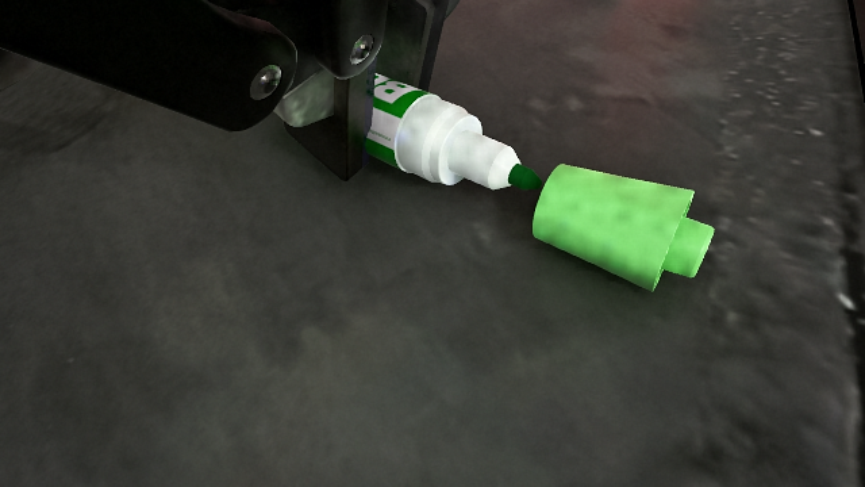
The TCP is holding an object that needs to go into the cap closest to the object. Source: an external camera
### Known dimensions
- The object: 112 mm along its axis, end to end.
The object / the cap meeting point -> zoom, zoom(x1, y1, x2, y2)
zoom(430, 90, 610, 270)
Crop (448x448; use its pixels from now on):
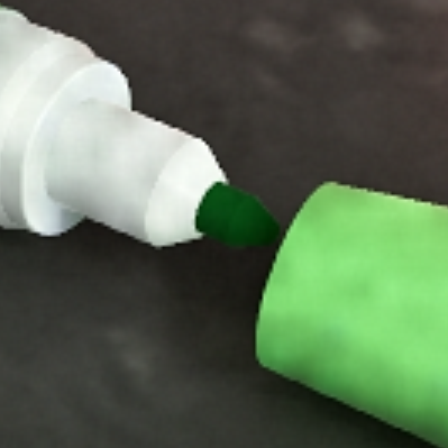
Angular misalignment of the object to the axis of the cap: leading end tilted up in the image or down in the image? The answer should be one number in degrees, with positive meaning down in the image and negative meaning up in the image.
+5
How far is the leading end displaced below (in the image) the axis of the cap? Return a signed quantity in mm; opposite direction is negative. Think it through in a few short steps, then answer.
Leading end at (276, 235), cap at (298, 276)
Gap along the axis ≈ 2.1 mm
Pushed straight in, it lands at (301, 243)
Its miss has a component of 32.1 px up in the image
Scale that way ≈ 13.11 px/mm
Offset = 32.1 / 13.11 = 2.4 mm
Answer: -2.4
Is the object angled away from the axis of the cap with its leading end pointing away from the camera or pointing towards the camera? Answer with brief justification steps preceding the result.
Leading end at (276, 235)
20 mm back along its center line: (70, 148)
If it were straight, that would be at (57, 164)
The difference has a component of 5.9 px away from the camera
At about 5.48 px/mm, that's 5.9 / 5.48 = 1.1 mm
Its tail end leans asin(1.1 / 20) = 3° that way, so its leading end points towards the camera
Answer: Towards
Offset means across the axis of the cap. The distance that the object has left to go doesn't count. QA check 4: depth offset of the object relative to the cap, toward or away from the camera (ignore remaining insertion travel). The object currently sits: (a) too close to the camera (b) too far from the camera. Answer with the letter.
a
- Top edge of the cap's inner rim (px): (330, 191)
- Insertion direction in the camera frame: [0.82, 0.35, -0.45]
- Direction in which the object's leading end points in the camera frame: [0.77, 0.43, -0.48]
